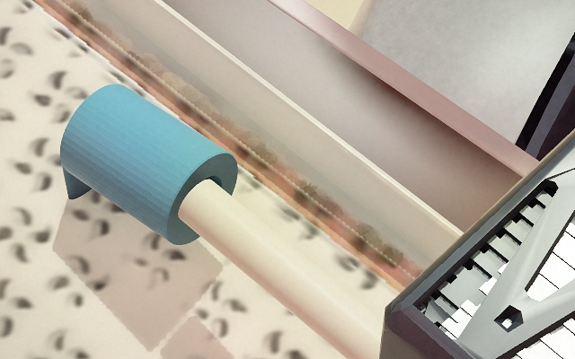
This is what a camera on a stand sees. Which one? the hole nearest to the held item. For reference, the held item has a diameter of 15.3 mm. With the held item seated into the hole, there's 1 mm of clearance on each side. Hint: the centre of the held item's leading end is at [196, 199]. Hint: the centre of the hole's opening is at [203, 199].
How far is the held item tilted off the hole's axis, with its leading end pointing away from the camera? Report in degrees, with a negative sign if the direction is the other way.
-4
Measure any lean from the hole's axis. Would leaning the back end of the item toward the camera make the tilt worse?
No
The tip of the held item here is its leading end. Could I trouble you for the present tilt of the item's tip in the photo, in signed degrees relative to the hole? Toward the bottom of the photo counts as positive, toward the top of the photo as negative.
-6°
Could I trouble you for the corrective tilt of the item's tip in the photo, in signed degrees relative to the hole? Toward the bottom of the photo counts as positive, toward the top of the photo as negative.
+6°
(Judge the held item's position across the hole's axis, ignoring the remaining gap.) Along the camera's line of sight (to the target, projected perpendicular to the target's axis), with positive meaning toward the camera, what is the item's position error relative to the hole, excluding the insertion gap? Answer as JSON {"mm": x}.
{"mm": 9.1}
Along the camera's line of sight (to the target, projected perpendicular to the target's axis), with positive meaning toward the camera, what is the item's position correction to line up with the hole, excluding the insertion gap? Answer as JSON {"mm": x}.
{"mm": -9.1}
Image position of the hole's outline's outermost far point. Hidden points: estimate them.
[213, 206]
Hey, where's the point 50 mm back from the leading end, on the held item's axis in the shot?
[316, 299]
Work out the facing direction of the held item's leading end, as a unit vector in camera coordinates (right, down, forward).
[-0.73, -0.58, 0.35]
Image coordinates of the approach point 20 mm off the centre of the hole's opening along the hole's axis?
[251, 231]
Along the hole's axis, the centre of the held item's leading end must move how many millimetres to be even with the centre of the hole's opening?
2.5 mm
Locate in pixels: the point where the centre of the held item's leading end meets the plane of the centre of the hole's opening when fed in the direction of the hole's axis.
[190, 195]
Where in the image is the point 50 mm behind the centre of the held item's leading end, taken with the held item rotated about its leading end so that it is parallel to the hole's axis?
[323, 284]
